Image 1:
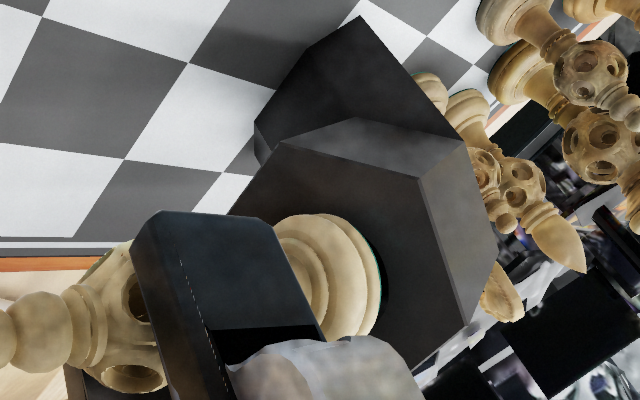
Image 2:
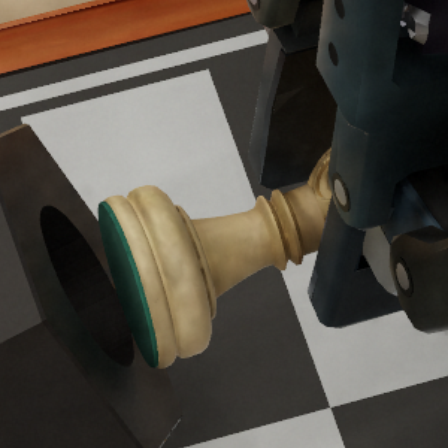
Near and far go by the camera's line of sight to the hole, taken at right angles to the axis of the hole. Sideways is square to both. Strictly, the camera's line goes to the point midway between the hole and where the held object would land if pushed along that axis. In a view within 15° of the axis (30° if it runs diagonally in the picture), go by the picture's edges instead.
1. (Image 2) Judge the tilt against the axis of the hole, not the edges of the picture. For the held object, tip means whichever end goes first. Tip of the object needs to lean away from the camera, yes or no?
Yes

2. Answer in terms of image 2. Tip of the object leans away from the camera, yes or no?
No

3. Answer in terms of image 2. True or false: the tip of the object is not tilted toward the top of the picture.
False

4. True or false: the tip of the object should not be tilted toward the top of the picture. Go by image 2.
True

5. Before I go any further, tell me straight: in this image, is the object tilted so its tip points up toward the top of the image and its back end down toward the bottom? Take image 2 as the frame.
Yes

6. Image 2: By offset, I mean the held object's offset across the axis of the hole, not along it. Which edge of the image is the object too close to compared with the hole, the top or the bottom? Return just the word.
bottom

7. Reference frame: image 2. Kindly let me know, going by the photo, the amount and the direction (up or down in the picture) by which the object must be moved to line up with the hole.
Up, 3.0 mm

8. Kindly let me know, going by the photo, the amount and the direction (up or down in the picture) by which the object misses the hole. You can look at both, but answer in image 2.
Down, 3.0 mm

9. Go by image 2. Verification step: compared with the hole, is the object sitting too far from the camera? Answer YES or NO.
NO
